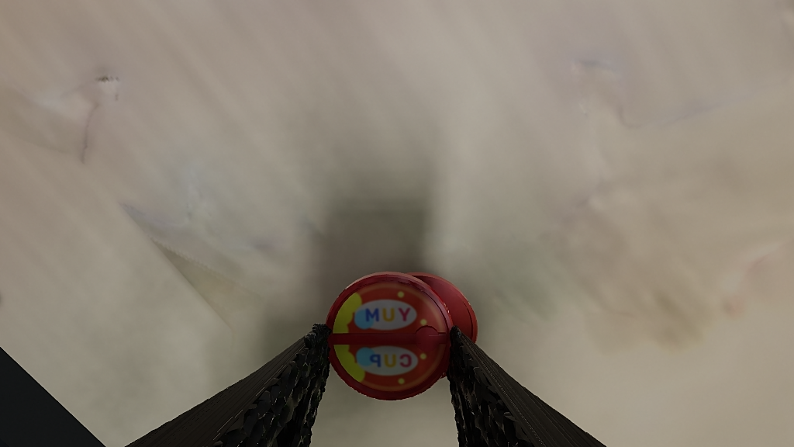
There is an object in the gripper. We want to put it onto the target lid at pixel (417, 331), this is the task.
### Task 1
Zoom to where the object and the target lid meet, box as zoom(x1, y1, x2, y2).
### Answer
zoom(270, 167, 550, 447)
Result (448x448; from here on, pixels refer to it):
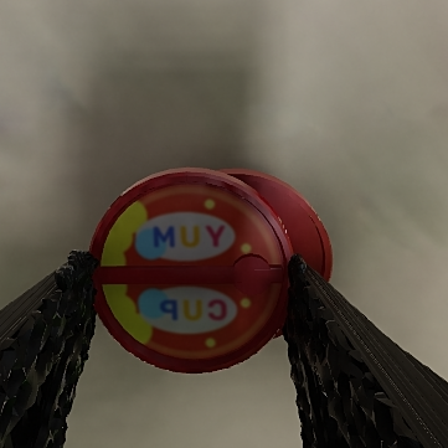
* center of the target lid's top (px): (235,262)
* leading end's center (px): (191,266)
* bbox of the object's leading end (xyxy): [91, 167, 293, 361]
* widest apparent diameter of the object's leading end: 202 px
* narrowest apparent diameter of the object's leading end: 192 px
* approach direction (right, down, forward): [0.05, -0.16, 0.99]
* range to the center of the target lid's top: 10.9 cm
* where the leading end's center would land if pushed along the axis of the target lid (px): (193,250)
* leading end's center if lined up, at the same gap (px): (236,280)
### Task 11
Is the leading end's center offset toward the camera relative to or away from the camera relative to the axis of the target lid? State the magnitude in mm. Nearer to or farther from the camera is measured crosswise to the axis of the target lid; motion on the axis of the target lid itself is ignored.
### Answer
toward, 3.1 mm
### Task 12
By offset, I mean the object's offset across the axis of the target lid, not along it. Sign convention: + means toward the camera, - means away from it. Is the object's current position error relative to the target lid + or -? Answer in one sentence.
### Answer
The error is +.
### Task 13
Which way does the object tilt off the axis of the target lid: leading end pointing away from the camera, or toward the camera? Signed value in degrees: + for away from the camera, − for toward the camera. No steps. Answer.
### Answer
5
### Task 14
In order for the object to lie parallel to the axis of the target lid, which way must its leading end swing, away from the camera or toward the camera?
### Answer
toward
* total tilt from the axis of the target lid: 5 deg
